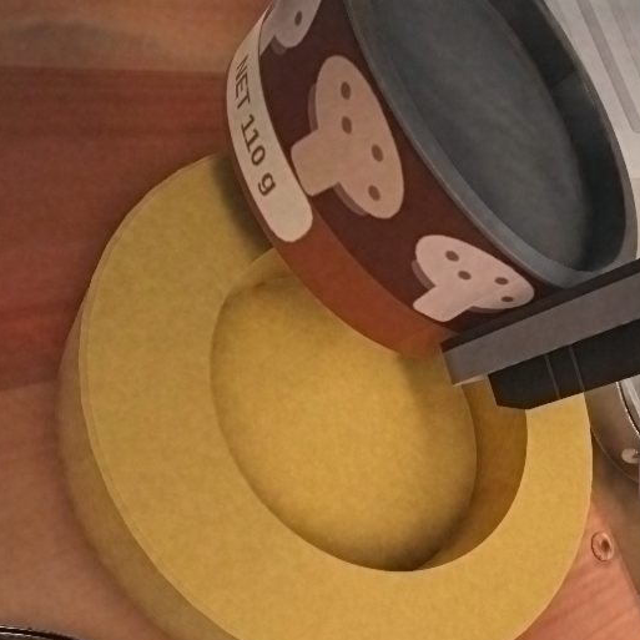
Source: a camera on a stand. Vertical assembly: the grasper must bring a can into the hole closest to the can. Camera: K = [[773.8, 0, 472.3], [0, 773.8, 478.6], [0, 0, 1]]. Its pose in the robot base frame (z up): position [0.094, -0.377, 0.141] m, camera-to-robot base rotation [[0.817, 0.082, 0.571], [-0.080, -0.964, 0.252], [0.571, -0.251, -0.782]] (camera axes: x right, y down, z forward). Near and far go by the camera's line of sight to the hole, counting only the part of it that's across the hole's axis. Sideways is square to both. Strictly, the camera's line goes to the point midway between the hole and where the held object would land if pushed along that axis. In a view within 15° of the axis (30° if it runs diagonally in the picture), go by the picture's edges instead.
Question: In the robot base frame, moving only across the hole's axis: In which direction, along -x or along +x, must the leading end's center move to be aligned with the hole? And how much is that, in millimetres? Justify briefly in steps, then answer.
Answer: Move down in the image ≈ 26.7 mm, along [0.73, -0.69, 0.00]
Move farther from the camera ≈ -16.2 mm, along [0.69, 0.73, 0.00]
x: 26.7 × 0.73 + -16.2 × 0.69 = 8.3 mm
Final answer: 8.3 mm +x
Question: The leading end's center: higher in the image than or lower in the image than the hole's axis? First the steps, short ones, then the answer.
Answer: Leading end at (380, 196), hole at (388, 395)
Gap along the axis ≈ 15.2 mm
Pushed straight in, it lands at (341, 239)
Its miss has a component of 147.1 px up in the image
Scale that way ≈ 5.51 px/mm
Offset = 147.1 / 5.51 = 26.7 mm
Final answer: higher
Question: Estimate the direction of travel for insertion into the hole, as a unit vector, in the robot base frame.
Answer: [0.00, 0.00, -1.00]
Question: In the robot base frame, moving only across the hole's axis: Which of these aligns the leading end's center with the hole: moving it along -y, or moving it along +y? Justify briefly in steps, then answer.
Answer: Move down in the image ≈ 26.7 mm, along [0.73, -0.69, 0.00]
Move farther from the camera ≈ -16.2 mm, along [0.69, 0.73, 0.00]
y: 26.7 × -0.69 + -16.2 × 0.73 = -30.2 mm
Final answer: -y
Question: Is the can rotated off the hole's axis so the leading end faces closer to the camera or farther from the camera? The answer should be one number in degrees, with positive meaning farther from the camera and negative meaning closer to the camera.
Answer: -12
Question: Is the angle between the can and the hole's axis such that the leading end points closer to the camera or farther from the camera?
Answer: closer
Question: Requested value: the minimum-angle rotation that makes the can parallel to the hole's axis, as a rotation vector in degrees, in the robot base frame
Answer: [5, -13, 0]
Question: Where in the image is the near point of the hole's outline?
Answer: (273, 514)
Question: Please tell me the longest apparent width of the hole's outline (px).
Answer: 362
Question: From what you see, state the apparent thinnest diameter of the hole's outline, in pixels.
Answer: 291
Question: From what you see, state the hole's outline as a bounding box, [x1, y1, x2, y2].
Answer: [209, 231, 527, 571]
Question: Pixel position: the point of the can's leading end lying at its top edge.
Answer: (264, 31)
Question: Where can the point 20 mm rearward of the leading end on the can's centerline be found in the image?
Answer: (463, 129)
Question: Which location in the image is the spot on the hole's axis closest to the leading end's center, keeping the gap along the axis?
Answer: (431, 365)
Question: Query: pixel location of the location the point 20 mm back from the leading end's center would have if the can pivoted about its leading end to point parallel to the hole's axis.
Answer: (442, 126)
